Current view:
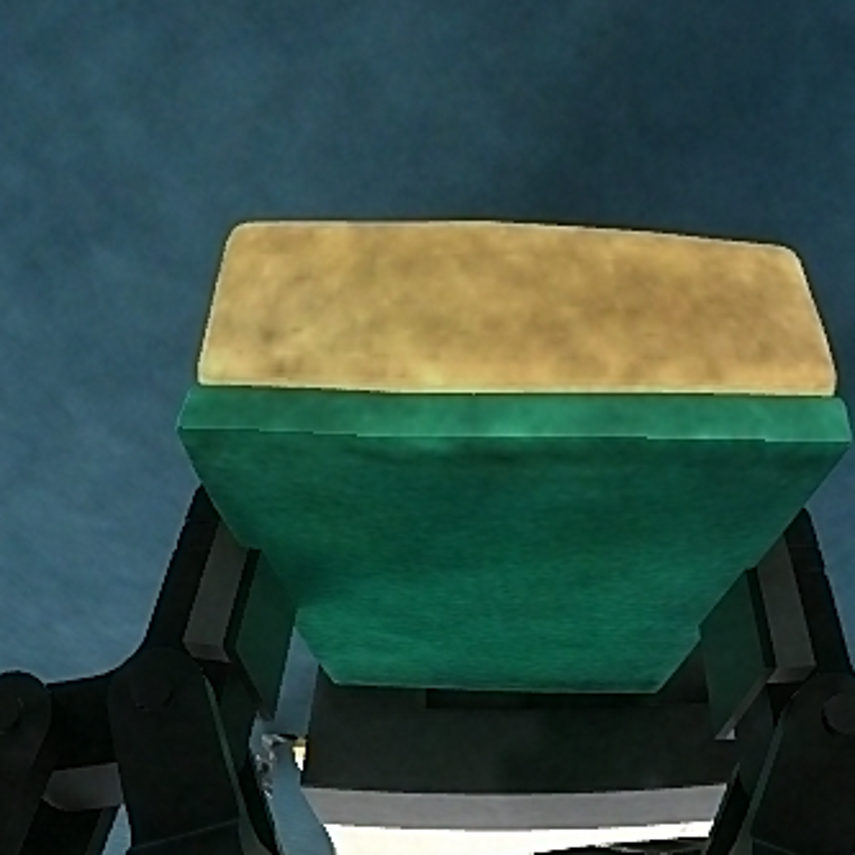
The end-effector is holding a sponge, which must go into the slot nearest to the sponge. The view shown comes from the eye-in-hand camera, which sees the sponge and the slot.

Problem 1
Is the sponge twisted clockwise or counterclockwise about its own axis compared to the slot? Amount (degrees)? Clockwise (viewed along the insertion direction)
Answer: clockwise, 1°
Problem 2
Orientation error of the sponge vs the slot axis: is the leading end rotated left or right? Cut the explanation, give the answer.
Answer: left
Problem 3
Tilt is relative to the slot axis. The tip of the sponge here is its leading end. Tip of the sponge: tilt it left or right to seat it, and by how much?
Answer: Right by 3°
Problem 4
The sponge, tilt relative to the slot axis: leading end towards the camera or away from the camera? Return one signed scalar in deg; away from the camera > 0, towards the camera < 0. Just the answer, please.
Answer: +16
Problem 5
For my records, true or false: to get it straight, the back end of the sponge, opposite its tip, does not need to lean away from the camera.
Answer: False
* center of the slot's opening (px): (586, 645)
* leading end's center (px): (495, 633)
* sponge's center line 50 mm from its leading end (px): (500, 536)
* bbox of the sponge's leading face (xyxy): [330, 570, 656, 694]
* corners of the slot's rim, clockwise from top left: (423, 588), (733, 582), (759, 698), (414, 709)
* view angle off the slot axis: 33°
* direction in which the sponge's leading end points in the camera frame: [0.02, 0.55, 0.83]
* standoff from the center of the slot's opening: 0.0049 m
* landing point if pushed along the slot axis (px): (495, 646)
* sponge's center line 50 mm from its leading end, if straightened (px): (493, 464)
